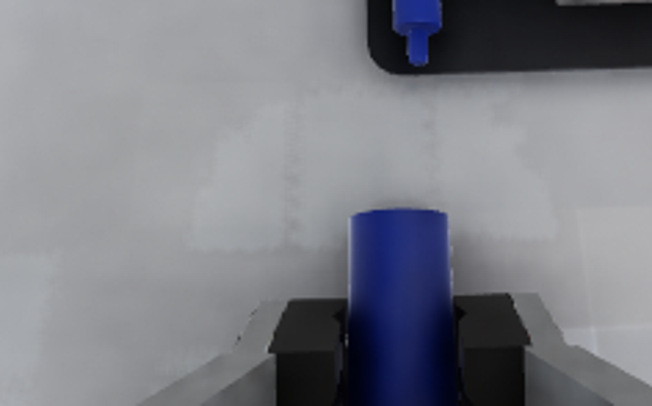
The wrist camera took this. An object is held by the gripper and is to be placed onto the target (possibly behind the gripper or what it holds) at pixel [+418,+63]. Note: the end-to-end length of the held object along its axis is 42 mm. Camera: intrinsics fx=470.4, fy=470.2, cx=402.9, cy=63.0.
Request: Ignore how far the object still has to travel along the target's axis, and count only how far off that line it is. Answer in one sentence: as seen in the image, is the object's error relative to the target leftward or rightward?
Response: Its error is leftward.

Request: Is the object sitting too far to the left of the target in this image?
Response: Yes

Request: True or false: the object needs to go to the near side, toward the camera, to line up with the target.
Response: False

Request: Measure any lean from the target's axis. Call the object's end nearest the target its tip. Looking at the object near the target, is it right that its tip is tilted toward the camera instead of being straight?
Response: No
